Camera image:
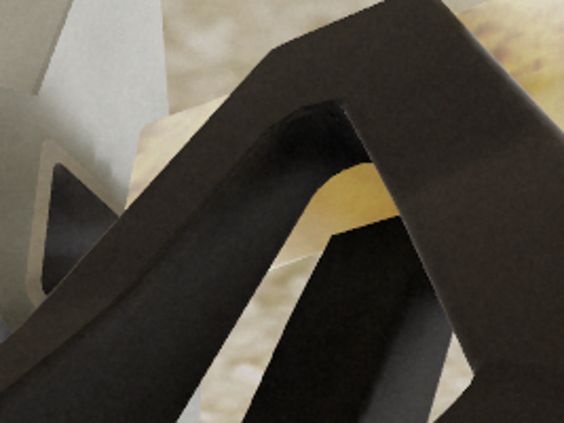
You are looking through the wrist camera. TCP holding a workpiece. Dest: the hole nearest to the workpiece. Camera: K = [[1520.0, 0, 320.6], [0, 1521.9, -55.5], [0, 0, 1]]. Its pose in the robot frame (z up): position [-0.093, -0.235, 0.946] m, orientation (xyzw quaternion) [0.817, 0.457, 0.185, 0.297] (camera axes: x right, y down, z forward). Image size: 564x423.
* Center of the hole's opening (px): (101, 268)
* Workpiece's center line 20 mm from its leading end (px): (376, 137)

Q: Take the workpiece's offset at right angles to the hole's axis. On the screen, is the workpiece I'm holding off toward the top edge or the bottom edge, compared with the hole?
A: top

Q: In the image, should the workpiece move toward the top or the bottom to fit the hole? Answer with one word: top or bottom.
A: bottom

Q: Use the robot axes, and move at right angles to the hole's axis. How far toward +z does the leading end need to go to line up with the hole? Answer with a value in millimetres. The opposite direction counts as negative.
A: 4.0
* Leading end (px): (163, 211)

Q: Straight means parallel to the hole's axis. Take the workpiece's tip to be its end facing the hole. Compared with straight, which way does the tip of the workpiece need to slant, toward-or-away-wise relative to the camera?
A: Toward the camera

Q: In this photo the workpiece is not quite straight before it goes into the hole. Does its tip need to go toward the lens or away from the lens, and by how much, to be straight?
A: Toward the lens, 5°

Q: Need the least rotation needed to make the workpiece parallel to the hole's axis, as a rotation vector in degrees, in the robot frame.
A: [-6, 0, -1]
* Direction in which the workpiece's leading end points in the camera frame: [-0.85, 0.35, 0.40]
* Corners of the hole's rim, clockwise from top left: (55, 157), (156, 250), (147, 381), (37, 289)

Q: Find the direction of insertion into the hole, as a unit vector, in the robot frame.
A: [0.00, -1.00, 0.00]

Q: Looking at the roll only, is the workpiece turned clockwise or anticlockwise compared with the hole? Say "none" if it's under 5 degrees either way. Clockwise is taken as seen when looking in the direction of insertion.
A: none

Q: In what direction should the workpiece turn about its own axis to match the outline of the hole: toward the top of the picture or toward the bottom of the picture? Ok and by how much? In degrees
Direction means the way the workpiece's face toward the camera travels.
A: 2 degrees down
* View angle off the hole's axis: 59 degrees
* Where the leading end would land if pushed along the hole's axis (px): (111, 234)
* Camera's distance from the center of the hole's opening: 12.5 cm

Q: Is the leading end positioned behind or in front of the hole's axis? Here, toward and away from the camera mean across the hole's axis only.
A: Behind

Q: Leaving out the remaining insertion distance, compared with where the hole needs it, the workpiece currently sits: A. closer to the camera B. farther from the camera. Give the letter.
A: B

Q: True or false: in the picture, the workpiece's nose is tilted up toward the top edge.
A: True

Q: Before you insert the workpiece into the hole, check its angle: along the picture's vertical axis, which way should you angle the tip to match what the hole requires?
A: Down
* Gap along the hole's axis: 5.2 mm

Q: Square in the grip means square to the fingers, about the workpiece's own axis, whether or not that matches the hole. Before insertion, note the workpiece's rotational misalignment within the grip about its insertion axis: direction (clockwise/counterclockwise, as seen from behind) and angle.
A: Counterclockwise, 9°

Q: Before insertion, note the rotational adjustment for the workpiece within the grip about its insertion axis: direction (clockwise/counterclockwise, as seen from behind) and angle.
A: Clockwise, 9°
